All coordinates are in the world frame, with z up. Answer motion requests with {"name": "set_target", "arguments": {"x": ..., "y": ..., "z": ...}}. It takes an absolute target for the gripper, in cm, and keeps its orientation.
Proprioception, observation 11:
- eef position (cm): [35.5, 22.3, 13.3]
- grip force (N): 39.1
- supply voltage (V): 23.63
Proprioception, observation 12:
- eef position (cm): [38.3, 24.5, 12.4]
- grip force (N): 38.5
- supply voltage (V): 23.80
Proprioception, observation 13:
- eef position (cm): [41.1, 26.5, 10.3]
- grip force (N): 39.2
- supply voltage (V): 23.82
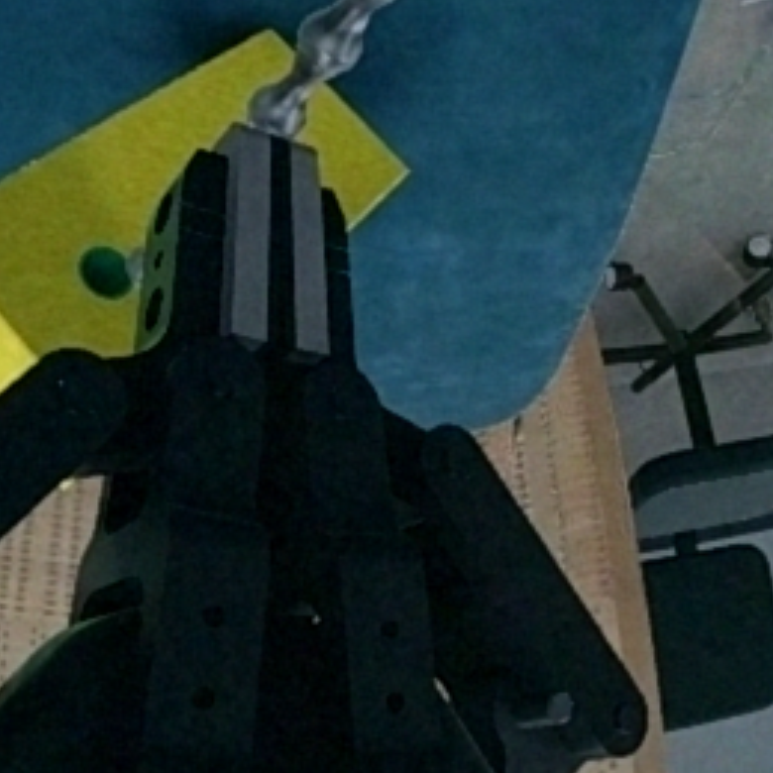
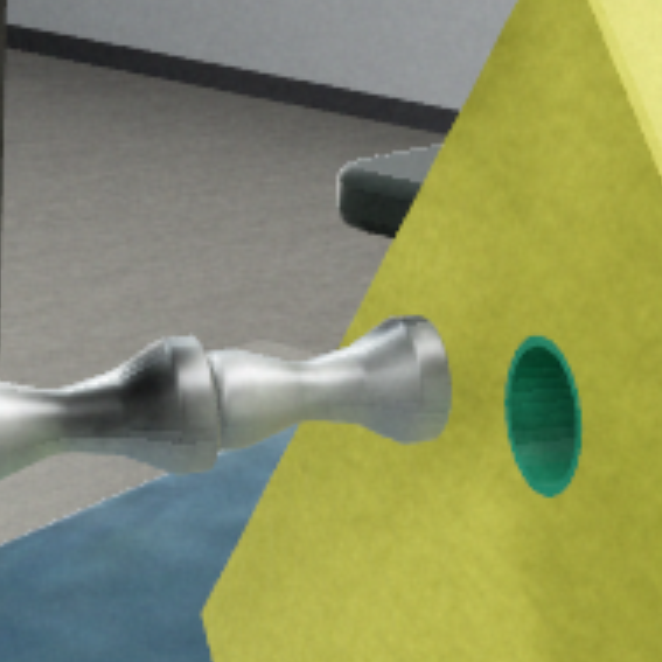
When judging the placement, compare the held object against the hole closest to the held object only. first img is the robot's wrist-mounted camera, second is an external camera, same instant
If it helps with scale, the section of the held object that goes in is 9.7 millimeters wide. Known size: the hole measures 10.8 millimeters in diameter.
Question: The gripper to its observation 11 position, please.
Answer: {"name": "set_target", "arguments": {"x": 35.5, "y": 22.3, "z": 13.3}}
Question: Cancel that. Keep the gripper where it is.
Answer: {"name": "set_target", "arguments": {"x": 41.1, "y": 26.5, "z": 10.3}}
